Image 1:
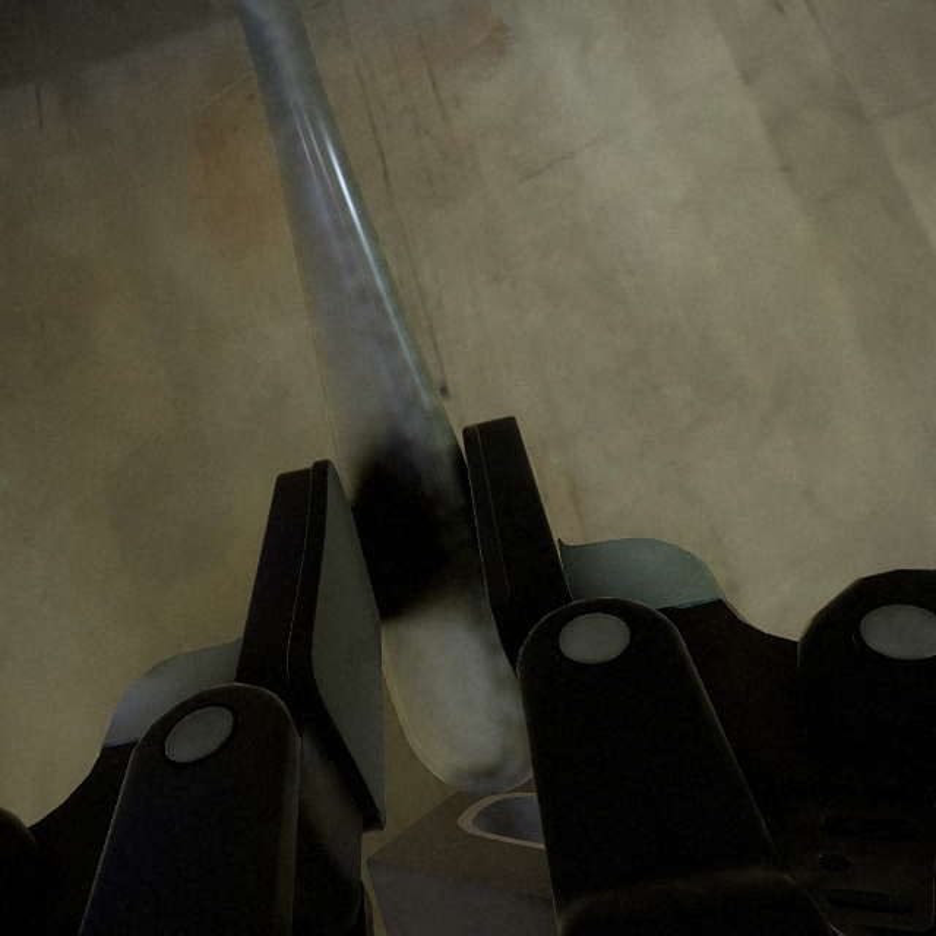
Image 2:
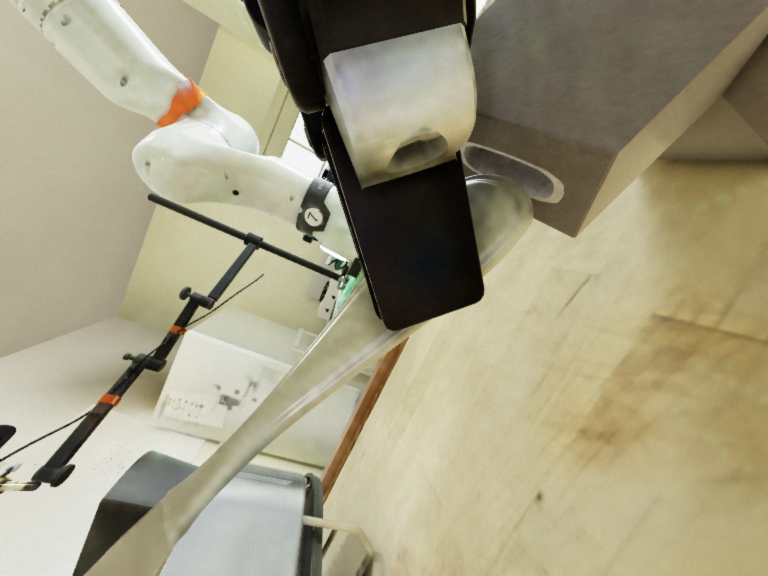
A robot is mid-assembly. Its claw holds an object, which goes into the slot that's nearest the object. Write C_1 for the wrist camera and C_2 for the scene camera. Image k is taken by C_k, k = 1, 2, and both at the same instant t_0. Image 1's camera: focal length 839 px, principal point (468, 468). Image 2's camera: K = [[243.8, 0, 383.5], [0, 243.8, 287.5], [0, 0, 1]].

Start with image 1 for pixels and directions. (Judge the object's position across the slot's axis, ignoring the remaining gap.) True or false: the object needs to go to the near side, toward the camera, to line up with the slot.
True
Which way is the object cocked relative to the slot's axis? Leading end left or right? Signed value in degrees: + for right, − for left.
0
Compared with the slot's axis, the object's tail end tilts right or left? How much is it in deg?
0°
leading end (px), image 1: (489, 789)
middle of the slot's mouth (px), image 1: (563, 821)
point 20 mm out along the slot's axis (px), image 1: (517, 662)
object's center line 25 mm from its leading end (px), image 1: (431, 591)
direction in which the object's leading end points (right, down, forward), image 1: [0.28, 0.96, 0.03]
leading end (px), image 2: (509, 182)
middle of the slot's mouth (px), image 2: (503, 170)
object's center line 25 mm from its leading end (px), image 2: (434, 257)
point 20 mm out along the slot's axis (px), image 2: (450, 224)
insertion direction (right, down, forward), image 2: [0.71, -0.70, -0.02]
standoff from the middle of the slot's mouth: 6 mm
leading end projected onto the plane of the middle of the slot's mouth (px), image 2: (526, 165)
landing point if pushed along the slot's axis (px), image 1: (502, 835)
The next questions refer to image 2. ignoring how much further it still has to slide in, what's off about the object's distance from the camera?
it's too close
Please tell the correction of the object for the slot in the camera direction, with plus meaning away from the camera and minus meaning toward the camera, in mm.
+7 mm
